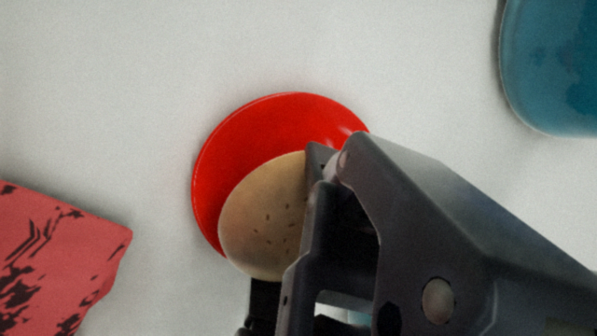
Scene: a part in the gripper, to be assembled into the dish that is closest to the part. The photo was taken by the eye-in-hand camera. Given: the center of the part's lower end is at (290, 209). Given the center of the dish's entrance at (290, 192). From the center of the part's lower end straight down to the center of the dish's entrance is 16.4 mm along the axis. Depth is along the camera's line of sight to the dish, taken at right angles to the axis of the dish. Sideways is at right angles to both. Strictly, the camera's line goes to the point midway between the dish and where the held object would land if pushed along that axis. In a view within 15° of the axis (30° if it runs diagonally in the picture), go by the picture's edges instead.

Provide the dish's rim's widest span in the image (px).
168 px

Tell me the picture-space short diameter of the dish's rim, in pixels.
151 px

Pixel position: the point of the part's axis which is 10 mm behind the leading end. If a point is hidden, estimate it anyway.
(298, 224)

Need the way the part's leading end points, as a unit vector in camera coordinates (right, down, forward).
[-0.37, -0.57, 0.73]

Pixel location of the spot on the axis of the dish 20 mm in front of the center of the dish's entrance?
(300, 208)

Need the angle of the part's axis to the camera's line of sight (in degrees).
48°

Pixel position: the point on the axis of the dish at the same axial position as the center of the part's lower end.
(298, 205)

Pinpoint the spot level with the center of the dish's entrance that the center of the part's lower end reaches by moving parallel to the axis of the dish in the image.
(283, 195)

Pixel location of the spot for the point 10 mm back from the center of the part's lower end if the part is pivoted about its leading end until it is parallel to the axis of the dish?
(295, 218)

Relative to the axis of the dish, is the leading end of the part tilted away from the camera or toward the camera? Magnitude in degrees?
toward, 20°

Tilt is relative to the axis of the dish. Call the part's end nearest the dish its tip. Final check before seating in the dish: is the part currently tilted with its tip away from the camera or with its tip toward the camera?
It is tilted with its tip 20° toward the camera.
